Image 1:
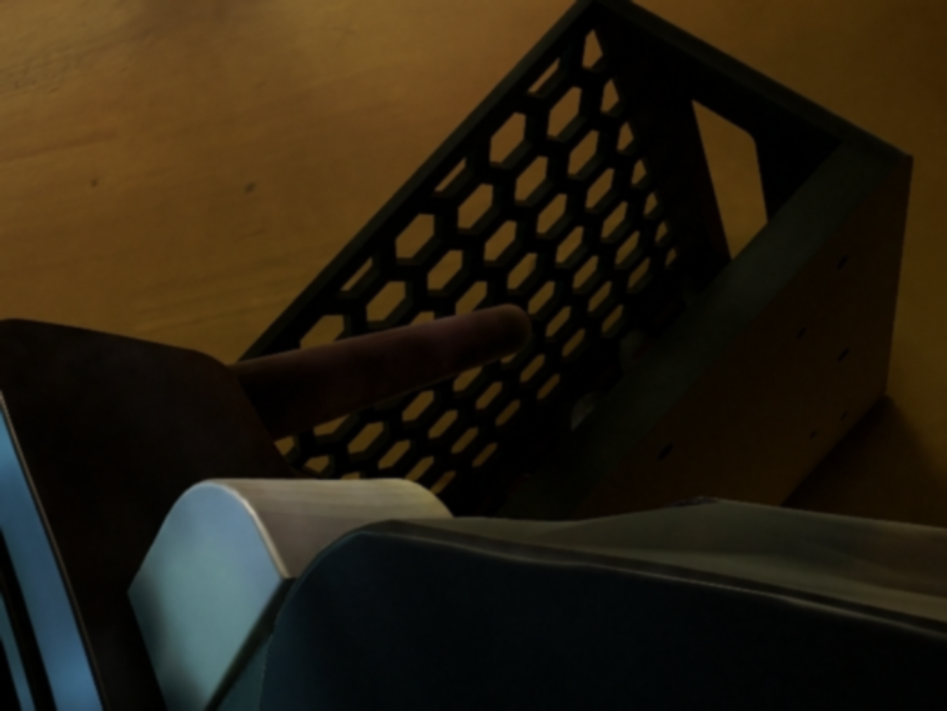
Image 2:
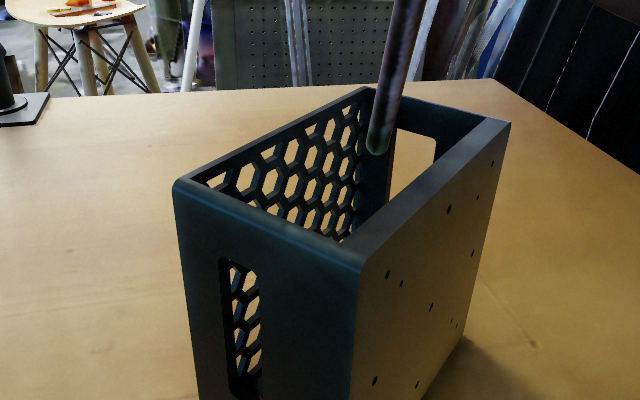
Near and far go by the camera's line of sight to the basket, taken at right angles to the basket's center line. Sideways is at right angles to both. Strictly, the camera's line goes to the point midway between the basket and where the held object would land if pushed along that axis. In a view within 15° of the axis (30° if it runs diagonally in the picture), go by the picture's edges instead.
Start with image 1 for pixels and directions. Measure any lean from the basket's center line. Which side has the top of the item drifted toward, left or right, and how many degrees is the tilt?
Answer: Left, 19°
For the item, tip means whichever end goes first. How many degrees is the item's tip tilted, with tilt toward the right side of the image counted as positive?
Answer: 19°
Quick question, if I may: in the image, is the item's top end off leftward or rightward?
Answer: It is off 19° leftward.
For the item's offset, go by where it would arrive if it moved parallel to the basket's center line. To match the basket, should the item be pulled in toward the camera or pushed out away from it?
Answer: Pushed out
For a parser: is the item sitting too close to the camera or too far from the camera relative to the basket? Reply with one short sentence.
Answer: It is too close to the camera.
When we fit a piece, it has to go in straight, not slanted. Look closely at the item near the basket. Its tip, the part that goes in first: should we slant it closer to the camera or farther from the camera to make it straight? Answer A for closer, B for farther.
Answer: A
